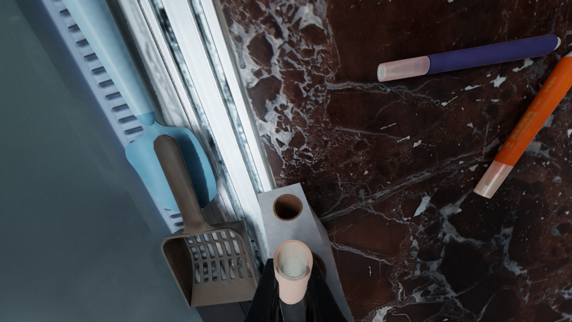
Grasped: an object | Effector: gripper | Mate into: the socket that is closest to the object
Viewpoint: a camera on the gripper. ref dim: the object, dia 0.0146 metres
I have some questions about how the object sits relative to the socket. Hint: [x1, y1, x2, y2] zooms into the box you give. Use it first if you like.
[230, 212, 340, 322]
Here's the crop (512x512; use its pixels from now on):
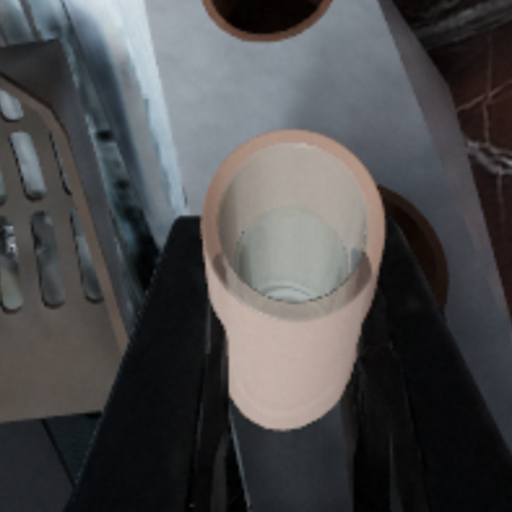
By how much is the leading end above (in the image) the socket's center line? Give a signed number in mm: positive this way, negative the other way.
-9.2
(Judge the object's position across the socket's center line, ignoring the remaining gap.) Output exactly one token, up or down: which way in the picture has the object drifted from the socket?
down
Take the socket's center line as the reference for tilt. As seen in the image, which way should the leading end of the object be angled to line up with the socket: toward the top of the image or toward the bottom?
top
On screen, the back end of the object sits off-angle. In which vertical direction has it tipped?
Up
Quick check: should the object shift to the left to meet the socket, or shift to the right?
It should shift to the right.
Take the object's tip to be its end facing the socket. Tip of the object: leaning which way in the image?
Left
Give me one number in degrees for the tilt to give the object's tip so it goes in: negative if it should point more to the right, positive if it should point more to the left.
-4°
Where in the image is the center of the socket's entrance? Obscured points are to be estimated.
(359, 271)
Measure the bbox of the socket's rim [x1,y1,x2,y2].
[284, 191, 437, 360]
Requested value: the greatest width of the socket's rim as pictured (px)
171 px
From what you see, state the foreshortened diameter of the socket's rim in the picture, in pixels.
152 px
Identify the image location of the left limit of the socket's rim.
(282, 272)
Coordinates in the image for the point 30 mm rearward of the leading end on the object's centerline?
(291, 244)
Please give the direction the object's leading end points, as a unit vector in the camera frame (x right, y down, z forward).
[0.01, 0.72, 0.69]
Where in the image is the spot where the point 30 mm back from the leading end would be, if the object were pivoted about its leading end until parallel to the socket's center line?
(268, 279)
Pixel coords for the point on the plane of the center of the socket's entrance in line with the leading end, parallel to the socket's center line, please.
(290, 364)
